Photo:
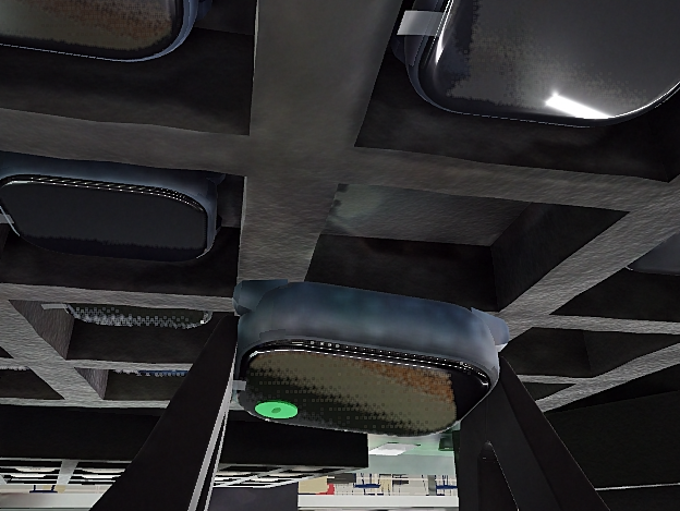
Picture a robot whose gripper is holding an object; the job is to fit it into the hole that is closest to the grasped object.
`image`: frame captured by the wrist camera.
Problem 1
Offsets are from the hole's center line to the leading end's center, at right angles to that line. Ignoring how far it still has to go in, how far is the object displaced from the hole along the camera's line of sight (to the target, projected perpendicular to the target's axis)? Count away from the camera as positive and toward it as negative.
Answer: -15.9 mm
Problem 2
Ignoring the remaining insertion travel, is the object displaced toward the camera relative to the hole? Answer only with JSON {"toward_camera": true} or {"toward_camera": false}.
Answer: {"toward_camera": true}
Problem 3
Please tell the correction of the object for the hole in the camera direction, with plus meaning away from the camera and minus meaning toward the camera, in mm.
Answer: +15.9 mm
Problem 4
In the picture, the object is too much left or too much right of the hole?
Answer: Too much left
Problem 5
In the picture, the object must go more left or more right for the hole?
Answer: More right
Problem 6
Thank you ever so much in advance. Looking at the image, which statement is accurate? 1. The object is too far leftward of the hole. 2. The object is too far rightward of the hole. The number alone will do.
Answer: 1
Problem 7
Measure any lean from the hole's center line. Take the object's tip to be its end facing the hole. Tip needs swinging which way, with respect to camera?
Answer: Toward the camera.
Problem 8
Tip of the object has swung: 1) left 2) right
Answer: 2
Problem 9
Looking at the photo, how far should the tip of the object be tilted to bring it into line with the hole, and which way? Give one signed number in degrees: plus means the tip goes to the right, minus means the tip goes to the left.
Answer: -2°
